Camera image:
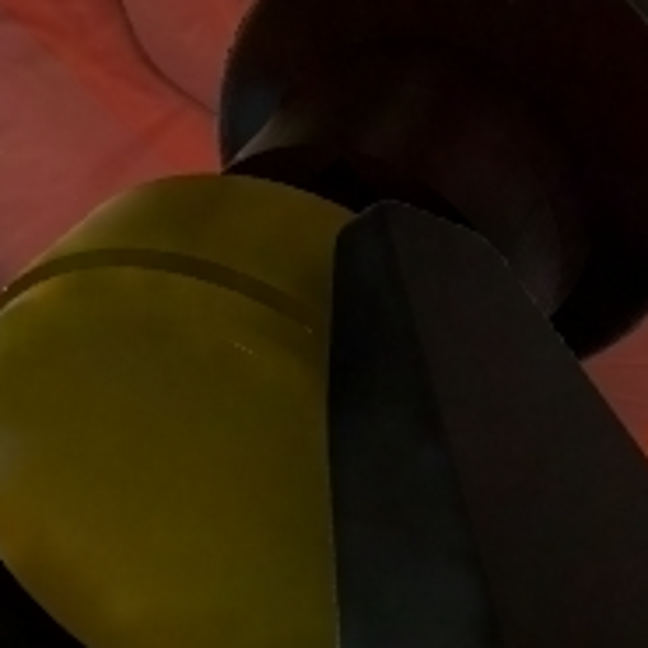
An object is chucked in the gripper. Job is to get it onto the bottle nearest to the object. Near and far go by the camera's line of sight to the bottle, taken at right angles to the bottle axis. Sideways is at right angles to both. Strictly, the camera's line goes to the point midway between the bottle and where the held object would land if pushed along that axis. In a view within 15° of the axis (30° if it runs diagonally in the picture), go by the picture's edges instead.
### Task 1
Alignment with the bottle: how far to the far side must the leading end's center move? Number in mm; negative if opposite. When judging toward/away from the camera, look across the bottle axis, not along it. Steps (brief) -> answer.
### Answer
Leading end at (270, 409), bottle at (339, 311)
Gap along the axis ≈ 17.7 mm
Pushed straight on, it lands at (360, 287)
Its miss has a component of 31.2 px to the near side
Scale that way ≈ 9.08 px/mm
Offset = 31.2 / 9.08 = 3.4 mm
Answer: +3.4
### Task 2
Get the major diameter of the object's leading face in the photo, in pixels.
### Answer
529
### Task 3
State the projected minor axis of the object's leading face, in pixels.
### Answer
370
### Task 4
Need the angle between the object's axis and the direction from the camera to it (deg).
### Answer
46
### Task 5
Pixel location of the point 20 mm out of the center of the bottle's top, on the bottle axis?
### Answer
(237, 450)
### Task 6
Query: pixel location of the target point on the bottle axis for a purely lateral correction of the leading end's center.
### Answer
(250, 432)
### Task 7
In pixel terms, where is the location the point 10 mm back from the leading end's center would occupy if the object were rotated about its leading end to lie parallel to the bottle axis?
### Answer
(210, 491)
